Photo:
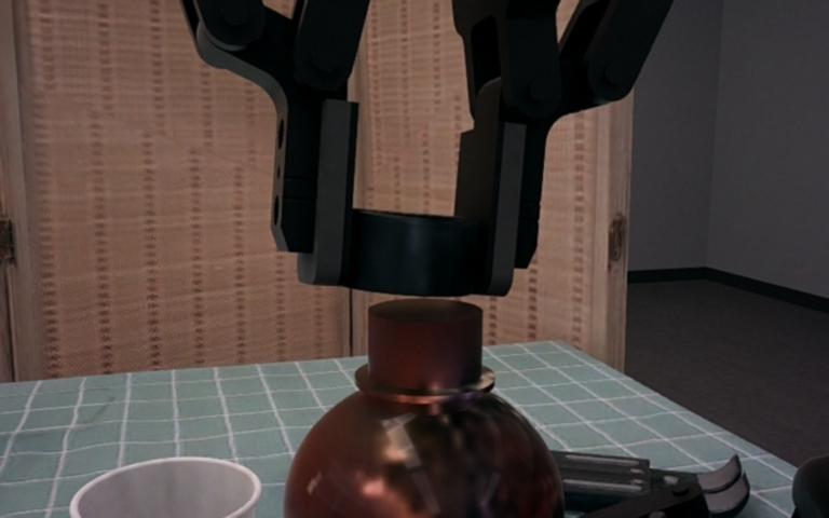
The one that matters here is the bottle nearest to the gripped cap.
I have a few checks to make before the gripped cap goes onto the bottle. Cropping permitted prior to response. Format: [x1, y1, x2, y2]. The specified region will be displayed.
[240, 150, 520, 430]
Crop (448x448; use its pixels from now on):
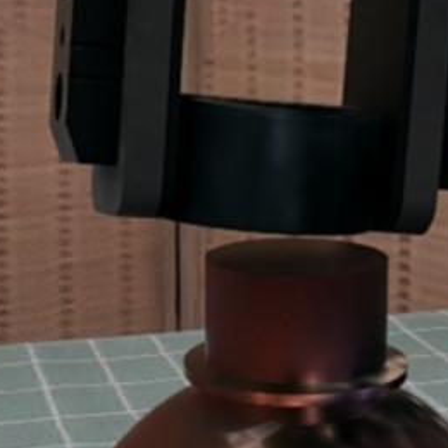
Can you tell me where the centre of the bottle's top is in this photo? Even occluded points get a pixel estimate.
[296, 256]
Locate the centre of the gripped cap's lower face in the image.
[260, 220]
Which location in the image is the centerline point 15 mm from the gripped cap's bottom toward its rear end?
[269, 111]
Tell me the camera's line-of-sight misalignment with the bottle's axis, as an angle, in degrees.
77°
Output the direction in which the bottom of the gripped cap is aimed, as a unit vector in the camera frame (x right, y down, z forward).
[-0.08, 0.99, 0.07]
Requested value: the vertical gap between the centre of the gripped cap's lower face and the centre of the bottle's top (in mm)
4.4 mm
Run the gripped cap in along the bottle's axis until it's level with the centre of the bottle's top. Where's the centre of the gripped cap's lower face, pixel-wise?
[259, 252]
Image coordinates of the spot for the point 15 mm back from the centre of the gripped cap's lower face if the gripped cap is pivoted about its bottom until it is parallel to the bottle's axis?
[260, 112]
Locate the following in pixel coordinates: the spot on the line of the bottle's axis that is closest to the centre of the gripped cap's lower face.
[297, 224]
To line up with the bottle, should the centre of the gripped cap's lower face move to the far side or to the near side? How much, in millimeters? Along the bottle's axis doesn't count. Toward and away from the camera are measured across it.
near side, 2.0 mm
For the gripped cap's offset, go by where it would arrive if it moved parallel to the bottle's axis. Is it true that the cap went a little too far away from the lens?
Yes
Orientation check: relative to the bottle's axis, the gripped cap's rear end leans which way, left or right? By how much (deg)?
right, 4°
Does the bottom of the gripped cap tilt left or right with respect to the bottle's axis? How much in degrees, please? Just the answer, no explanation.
left, 4°
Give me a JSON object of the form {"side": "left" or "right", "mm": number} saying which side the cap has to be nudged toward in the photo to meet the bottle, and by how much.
{"side": "right", "mm": 5.1}
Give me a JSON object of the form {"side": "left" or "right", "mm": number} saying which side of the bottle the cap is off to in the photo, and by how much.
{"side": "left", "mm": 5.1}
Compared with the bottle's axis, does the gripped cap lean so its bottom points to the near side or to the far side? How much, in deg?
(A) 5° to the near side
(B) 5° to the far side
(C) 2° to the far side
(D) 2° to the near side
A
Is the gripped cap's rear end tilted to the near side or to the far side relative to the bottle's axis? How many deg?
far side, 5°
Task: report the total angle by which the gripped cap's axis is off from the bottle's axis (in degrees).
7°
